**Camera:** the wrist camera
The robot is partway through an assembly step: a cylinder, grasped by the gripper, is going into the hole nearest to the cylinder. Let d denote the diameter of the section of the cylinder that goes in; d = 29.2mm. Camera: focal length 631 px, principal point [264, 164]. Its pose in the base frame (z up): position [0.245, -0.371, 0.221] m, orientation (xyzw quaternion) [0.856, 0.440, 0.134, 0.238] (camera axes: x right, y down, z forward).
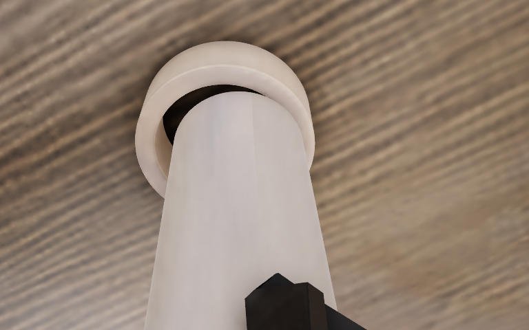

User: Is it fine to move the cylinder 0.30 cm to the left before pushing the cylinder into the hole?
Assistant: Yes. It's already straight, so go ahead.

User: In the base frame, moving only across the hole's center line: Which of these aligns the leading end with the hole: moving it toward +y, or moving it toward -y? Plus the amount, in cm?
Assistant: -y, 0.26 cm

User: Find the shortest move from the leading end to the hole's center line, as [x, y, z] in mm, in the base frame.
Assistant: [-1.6, -2.6, 0.0]

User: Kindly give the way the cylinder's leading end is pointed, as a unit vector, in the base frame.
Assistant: [0.00, -0.03, -1.00]
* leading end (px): [238, 149]
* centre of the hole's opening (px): [225, 149]
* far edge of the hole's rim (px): [222, 206]
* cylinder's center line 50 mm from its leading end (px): [241, 306]
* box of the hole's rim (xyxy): [154, 85, 295, 206]
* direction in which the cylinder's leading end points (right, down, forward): [-0.04, -0.52, 0.86]

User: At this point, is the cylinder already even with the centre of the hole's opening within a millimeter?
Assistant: yes
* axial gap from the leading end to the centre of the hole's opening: 0.05 cm
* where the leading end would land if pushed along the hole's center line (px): [238, 148]
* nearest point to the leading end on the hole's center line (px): [225, 150]
